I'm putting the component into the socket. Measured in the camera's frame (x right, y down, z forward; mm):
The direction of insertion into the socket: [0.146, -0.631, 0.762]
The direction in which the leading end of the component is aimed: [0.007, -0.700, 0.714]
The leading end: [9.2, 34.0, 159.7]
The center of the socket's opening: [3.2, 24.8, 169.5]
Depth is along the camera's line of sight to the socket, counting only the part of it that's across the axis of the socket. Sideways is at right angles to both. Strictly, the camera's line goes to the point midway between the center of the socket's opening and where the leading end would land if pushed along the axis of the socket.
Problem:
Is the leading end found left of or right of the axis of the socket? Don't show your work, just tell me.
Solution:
Right

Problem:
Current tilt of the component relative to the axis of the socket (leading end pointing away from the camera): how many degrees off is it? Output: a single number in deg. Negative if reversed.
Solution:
-4

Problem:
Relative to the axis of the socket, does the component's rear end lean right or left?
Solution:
Right
